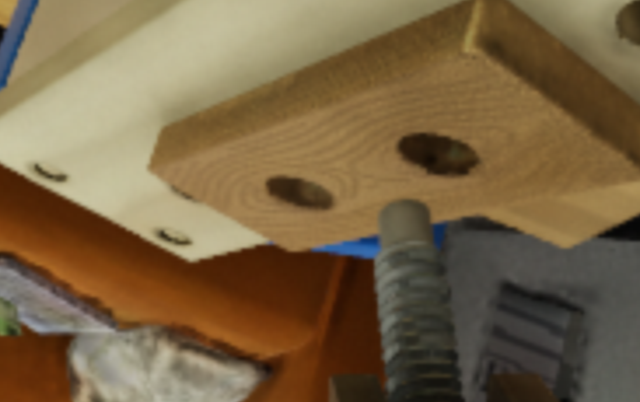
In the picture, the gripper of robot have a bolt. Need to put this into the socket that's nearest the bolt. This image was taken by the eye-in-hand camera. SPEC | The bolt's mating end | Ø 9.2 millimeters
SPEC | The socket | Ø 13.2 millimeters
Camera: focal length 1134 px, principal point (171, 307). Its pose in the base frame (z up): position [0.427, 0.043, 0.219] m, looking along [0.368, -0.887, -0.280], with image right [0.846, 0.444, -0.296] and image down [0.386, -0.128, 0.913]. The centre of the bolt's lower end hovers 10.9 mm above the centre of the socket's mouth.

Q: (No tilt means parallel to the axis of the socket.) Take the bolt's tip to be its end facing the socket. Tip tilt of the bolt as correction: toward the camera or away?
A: As correction, the tip should be tilted 10° toward the camera.
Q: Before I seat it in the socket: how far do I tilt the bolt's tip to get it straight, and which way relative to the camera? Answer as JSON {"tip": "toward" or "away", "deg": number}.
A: {"tip": "toward", "deg": 10}
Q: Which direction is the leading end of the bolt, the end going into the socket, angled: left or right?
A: left
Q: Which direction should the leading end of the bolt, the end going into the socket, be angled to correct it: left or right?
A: right
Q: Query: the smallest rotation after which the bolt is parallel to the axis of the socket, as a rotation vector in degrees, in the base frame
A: [18, -10, 0]
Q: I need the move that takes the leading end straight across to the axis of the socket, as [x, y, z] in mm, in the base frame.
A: [2.1, 2.2, 0.0]
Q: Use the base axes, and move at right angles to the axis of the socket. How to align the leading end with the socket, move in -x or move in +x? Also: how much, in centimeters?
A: 0.21 cm +x
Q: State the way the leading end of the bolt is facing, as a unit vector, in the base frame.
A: [-0.17, -0.31, -0.94]
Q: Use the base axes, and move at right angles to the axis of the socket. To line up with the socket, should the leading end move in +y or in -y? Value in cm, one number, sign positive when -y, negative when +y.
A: -0.22
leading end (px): (403, 212)
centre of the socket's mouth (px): (437, 155)
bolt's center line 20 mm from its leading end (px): (416, 321)
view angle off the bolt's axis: 58°
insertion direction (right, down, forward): [0.30, -0.91, 0.28]
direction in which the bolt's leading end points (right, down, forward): [0.00, -0.88, 0.47]
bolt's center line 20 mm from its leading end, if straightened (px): (373, 325)
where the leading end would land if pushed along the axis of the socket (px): (419, 153)
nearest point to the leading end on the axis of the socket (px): (421, 214)
